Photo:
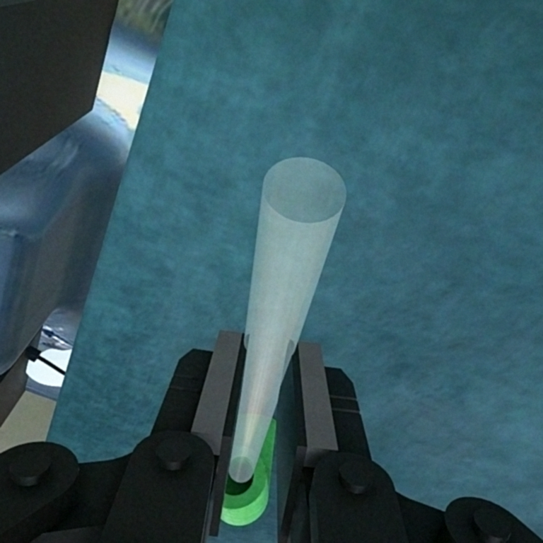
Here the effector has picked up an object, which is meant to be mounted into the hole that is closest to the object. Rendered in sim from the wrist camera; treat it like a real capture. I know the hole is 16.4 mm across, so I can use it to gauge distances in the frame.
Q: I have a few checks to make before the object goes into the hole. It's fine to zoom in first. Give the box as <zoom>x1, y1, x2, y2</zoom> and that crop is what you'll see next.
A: <zoom>180, 430, 280, 530</zoom>
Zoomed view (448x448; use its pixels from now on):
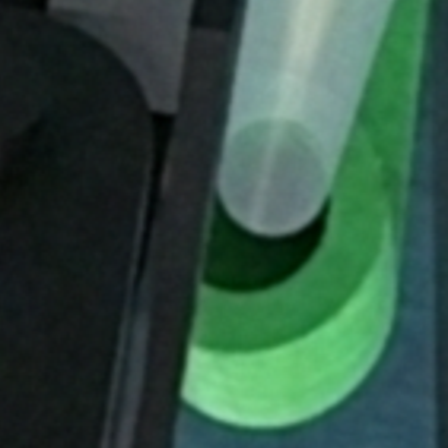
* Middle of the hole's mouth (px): (245,205)
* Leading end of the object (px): (273,175)
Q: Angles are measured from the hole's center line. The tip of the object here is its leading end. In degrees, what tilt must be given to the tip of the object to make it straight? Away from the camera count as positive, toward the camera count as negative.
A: -8°
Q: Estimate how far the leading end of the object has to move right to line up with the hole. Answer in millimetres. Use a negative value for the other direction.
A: -3.3
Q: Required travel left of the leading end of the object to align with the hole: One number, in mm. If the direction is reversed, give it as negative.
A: 3.3
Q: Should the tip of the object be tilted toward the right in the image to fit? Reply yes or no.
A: yes
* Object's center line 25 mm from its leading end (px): (286,121)
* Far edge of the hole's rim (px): (226,124)
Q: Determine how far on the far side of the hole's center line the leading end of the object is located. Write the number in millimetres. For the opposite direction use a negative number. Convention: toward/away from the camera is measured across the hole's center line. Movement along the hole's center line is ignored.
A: 0.7
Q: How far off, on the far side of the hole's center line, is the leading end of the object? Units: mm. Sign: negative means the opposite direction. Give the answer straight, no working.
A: 0.7
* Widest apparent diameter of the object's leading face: 118 px
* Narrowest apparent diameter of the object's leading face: 113 px
